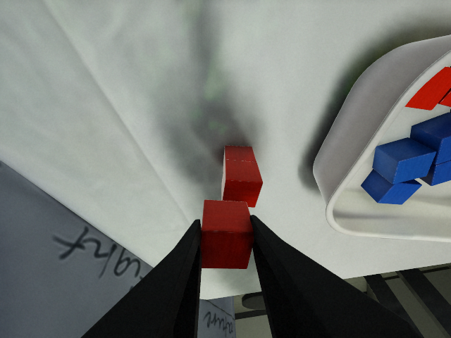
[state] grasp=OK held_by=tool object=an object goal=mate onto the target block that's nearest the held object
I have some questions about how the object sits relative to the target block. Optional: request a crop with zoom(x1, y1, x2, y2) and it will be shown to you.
zoom(160, 140, 310, 290)
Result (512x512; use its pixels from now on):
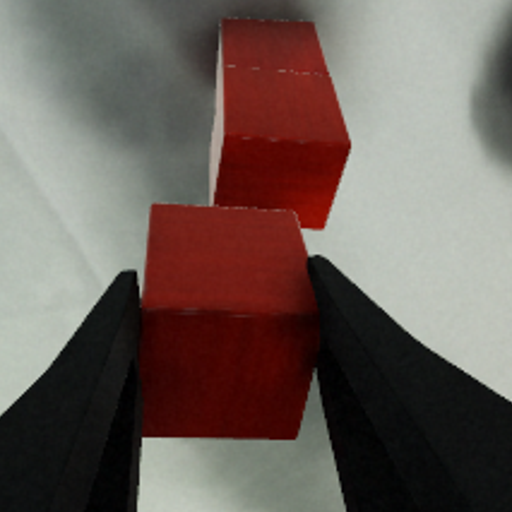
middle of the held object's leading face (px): [216, 263]
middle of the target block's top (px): [278, 186]
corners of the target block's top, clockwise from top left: [224, 133], [354, 144], [324, 233], [209, 224]
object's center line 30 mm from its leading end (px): [225, 376]
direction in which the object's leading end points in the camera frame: [-0.07, -0.41, 0.91]
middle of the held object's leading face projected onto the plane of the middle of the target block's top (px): [215, 190]
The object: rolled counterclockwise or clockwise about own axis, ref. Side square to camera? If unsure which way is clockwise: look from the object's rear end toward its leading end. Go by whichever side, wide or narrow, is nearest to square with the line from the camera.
clockwise
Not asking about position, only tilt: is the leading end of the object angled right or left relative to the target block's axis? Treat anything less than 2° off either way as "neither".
left
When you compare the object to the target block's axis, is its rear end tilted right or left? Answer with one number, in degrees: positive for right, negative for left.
4
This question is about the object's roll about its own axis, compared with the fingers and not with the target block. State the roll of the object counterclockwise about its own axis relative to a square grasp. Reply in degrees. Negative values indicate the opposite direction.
-9
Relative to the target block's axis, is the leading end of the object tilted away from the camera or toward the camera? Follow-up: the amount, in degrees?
away, 12°
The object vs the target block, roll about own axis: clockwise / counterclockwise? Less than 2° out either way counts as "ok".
ok
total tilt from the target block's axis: 12°
